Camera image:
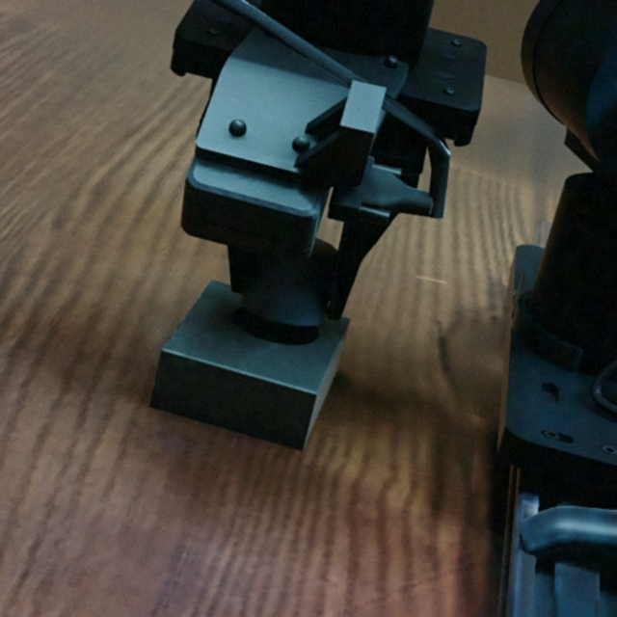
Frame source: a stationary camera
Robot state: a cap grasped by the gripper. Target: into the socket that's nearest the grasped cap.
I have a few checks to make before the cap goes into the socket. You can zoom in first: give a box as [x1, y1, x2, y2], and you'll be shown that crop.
[190, 230, 350, 390]
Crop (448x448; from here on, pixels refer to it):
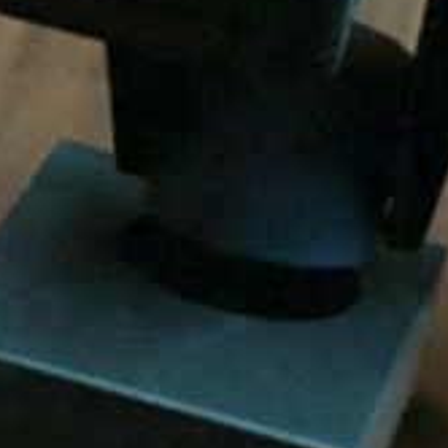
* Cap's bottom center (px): [258, 222]
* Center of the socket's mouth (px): [240, 264]
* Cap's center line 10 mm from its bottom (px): [275, 151]
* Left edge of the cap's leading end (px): [139, 194]
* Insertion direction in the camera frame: [-0.22, 0.90, 0.37]
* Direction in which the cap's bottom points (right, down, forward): [-0.22, 0.93, 0.29]
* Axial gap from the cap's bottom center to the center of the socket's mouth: 5.7 mm
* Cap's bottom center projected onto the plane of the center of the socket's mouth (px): [249, 261]
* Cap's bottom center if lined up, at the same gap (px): [250, 226]
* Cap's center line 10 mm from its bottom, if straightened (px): [275, 153]
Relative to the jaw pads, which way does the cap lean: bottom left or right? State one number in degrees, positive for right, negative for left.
0
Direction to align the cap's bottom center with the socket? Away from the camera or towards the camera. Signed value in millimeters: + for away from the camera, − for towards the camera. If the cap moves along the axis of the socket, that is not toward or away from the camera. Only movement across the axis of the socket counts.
-1.9
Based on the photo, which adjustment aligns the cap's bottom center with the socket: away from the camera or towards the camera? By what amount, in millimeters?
1.9 mm towards
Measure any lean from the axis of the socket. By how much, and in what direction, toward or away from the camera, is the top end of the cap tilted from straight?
5° away from the camera
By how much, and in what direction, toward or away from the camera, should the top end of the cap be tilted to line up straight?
5° toward the camera
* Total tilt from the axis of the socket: 5°
